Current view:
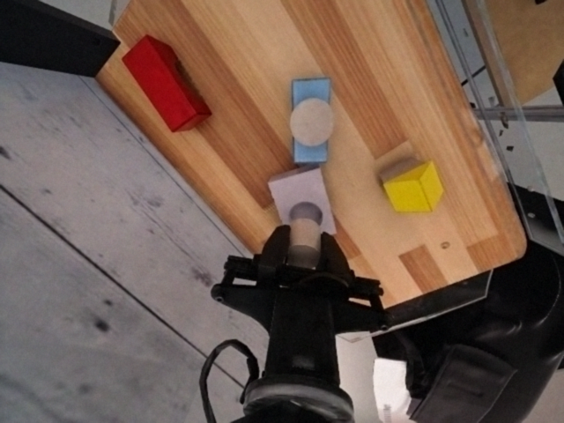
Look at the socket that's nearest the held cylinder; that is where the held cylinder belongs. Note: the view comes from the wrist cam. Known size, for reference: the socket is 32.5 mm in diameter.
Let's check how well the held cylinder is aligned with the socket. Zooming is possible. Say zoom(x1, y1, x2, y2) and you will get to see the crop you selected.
zoom(260, 180, 360, 280)
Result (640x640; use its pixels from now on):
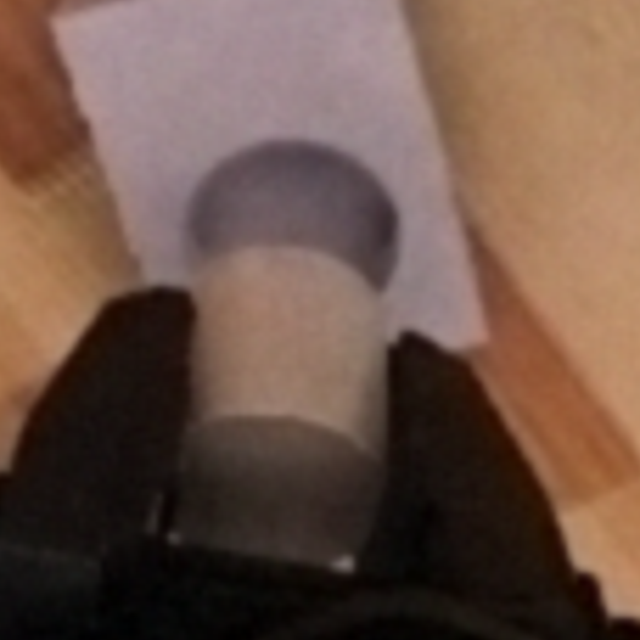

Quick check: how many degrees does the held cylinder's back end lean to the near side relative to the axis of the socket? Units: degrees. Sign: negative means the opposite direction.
-13

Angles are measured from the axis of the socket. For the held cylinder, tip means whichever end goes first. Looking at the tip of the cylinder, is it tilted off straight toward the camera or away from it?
Toward
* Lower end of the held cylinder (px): (279, 325)
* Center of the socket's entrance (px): (289, 240)
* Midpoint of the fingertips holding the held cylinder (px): (275, 375)
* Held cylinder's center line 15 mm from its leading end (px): (274, 408)
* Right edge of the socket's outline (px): (400, 247)
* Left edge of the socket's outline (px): (180, 233)
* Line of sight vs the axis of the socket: 26°
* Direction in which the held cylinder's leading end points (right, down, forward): [0.13, -0.61, 0.78]
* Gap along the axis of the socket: 24.1 mm
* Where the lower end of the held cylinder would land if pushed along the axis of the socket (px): (284, 245)
